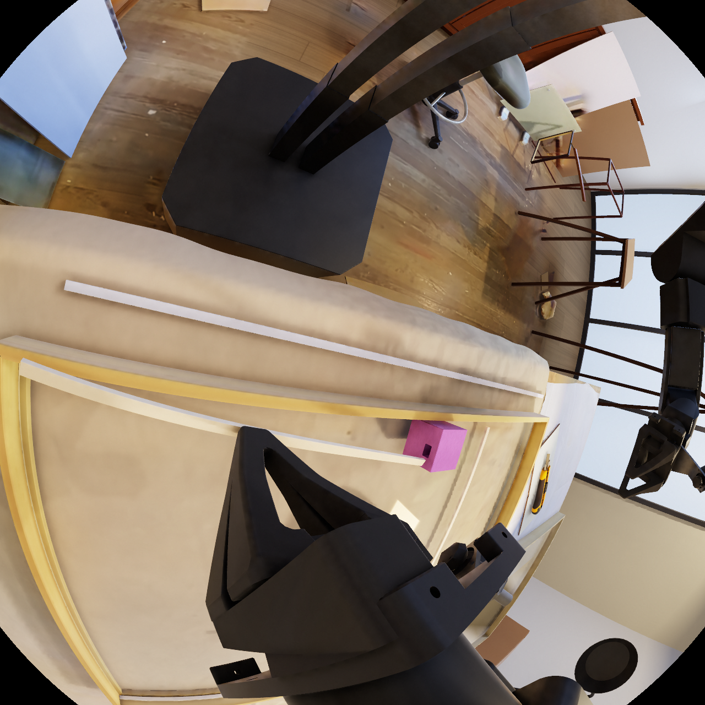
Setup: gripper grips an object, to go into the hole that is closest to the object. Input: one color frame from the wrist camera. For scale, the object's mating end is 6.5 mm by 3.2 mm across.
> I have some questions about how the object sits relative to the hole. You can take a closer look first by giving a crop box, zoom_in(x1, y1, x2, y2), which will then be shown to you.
zoom_in(370, 410, 470, 510)
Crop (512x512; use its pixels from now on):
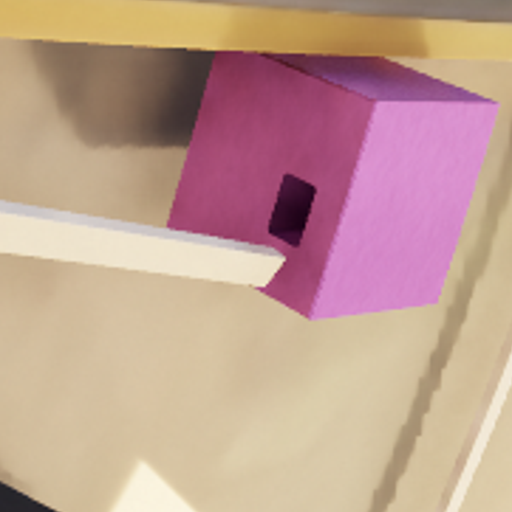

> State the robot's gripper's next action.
Tilt the object's back end 5 degrees toward the bottom of the picture and 12 degrees away from the viewer, pivoting on its leading end. Twist it 14 degrees anticlockwise, as seen from its back end. Move the object 8.9 mm toward the top of the picture. Then guide it straight in.
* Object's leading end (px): [268, 267]
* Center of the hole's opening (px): [291, 210]
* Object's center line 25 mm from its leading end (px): [180, 259]
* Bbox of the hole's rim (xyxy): [266, 171, 317, 249]
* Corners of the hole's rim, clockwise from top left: [284, 171], [317, 187], [298, 249], [266, 232]
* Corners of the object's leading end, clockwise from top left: [272, 246], [286, 258], [264, 288], [251, 276]
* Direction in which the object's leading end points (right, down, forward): [0.68, 0.32, 0.66]
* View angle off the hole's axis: 41 degrees
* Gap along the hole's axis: 7.2 mm
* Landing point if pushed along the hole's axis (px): [298, 264]
